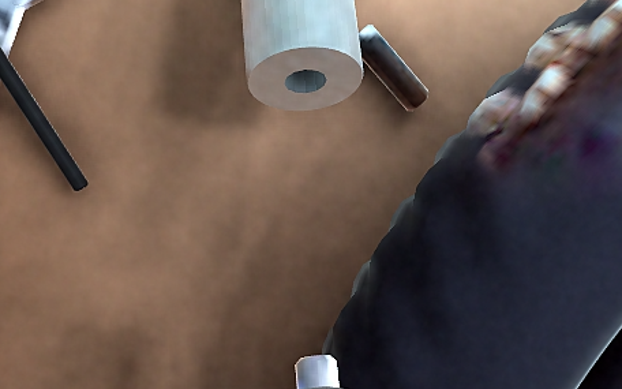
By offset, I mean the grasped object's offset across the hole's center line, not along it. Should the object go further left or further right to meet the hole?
right
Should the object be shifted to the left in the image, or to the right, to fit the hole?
It should be shifted to the right.
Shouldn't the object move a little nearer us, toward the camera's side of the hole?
No
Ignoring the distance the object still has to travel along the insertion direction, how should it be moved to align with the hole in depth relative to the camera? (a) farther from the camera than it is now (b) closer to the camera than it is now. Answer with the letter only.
a
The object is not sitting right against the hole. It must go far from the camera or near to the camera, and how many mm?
Far from the camera, by 8.7 mm.
